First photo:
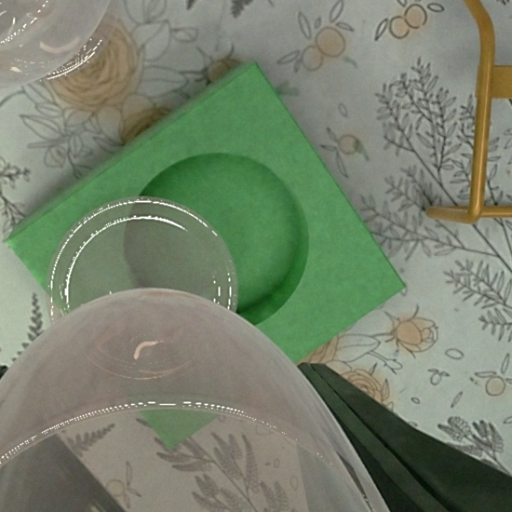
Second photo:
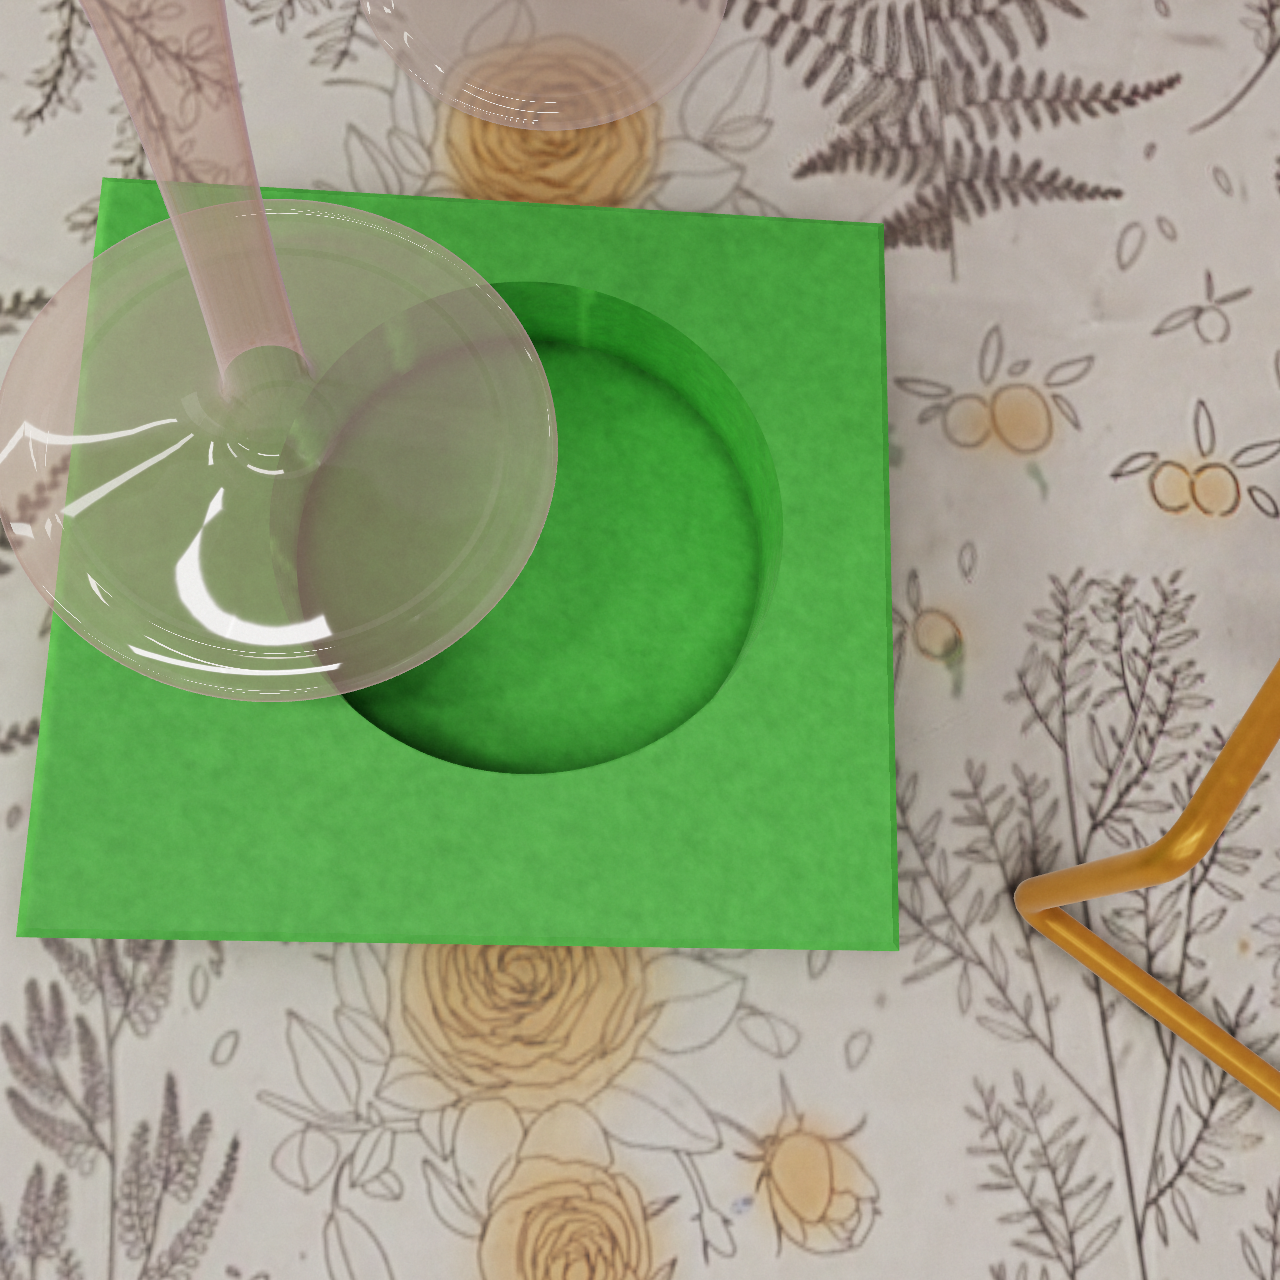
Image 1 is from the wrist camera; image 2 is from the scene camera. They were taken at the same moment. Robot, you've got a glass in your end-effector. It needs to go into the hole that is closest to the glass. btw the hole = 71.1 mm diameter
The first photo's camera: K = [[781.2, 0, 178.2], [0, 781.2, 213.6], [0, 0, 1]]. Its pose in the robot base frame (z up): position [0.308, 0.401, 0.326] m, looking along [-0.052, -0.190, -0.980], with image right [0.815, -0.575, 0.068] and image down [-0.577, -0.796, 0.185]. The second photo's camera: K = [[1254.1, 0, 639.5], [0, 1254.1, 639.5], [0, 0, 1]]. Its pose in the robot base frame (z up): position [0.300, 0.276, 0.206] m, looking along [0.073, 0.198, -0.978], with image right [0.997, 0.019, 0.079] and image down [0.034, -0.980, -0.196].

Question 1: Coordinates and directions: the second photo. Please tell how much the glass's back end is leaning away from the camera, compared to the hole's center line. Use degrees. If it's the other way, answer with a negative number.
5
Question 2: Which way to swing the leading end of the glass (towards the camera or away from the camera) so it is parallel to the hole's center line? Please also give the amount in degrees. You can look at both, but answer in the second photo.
5 degrees away
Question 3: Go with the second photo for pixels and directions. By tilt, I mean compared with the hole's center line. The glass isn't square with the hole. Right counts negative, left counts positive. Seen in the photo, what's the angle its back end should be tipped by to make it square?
5°
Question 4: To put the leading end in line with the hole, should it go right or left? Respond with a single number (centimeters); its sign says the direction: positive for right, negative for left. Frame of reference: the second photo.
2.8
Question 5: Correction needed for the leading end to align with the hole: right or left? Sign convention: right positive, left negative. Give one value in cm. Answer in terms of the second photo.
2.8
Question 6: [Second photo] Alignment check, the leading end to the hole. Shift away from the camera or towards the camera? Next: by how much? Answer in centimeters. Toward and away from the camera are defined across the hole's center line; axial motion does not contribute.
1.5 cm towards
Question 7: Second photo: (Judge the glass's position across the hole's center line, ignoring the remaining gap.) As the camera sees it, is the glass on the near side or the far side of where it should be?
the far side
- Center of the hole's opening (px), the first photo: [216, 245]
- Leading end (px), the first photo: [142, 291]
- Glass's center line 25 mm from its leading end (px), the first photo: [143, 304]
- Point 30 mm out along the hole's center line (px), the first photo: [226, 265]
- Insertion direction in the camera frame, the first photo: [-0.07, -0.18, 0.98]
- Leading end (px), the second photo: [285, 441]
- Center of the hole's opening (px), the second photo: [530, 518]
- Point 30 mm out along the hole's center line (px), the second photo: [528, 442]
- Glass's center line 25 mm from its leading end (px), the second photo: [256, 340]
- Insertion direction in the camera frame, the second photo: [-0.08, 0.20, 0.98]
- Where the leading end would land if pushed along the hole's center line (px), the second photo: [303, 472]
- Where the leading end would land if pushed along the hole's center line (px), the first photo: [141, 282]
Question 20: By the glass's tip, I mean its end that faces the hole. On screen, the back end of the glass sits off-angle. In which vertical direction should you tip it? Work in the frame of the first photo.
Down
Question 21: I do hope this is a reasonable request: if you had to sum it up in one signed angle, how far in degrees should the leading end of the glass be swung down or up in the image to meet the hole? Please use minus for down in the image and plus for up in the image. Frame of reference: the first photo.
+7°
